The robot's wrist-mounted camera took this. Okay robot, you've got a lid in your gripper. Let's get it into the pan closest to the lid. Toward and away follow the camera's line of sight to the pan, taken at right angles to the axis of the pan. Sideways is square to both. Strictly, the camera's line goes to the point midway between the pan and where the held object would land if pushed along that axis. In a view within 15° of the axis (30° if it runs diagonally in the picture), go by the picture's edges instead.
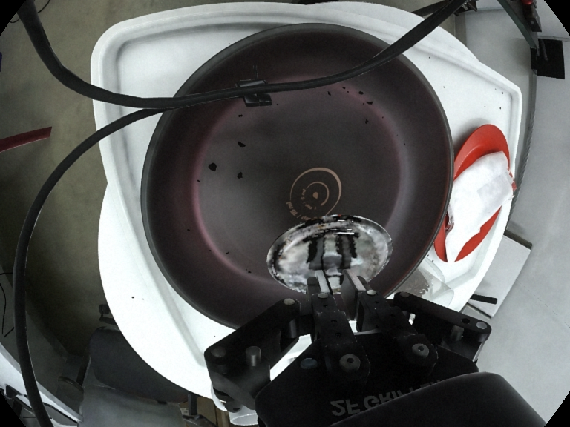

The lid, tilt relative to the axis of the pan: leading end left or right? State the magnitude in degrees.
22° right
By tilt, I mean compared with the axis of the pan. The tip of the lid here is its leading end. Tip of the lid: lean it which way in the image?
Left
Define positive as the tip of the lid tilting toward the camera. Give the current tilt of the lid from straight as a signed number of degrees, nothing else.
4
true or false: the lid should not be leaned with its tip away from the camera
false
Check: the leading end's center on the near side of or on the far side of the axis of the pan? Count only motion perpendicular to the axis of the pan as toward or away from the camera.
Far side
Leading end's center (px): (330, 261)
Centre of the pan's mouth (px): (337, 219)
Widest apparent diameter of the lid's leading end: 126 px
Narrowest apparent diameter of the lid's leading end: 77 px
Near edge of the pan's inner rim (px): (210, 68)
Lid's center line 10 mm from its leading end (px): (332, 272)
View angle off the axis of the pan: 38°
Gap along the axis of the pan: 27.9 mm
